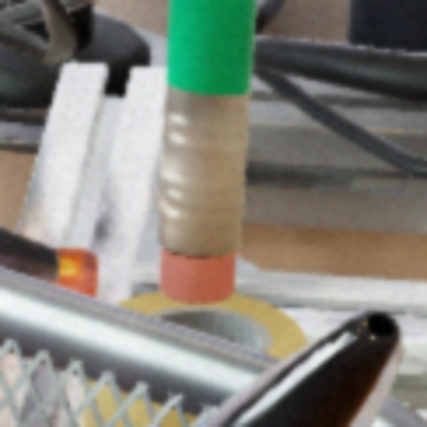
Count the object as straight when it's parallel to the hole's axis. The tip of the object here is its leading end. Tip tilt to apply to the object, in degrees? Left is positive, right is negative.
-2°
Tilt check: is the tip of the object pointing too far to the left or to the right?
left
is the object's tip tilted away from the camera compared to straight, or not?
no
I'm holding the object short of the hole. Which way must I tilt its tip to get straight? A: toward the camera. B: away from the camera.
B
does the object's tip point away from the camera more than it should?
no
